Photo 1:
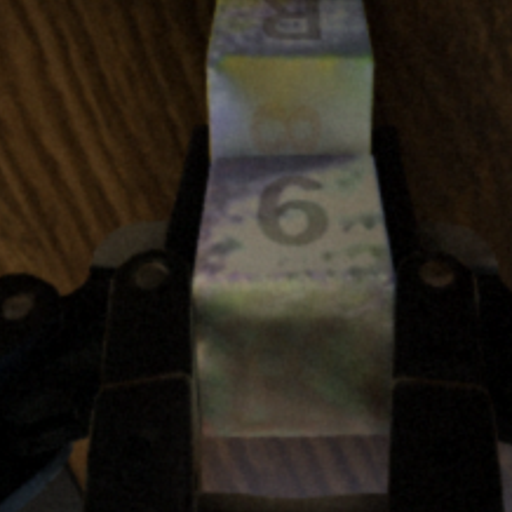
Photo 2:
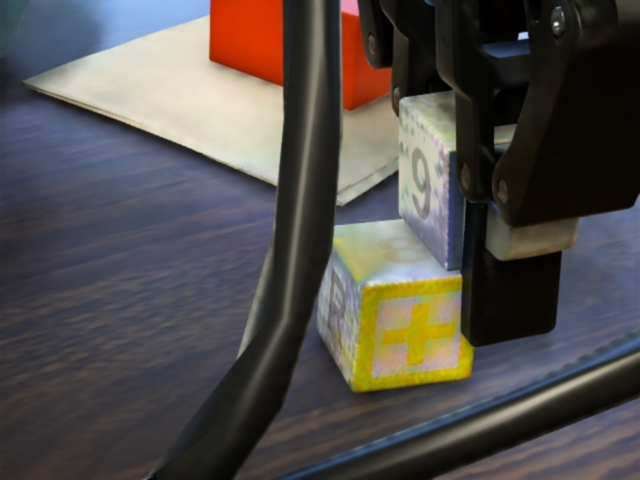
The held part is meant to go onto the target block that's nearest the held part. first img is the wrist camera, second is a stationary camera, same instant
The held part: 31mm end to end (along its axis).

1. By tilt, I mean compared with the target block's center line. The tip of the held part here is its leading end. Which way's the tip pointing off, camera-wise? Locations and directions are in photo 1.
Away from the camera.
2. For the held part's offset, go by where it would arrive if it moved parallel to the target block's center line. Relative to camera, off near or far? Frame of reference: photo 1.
Far
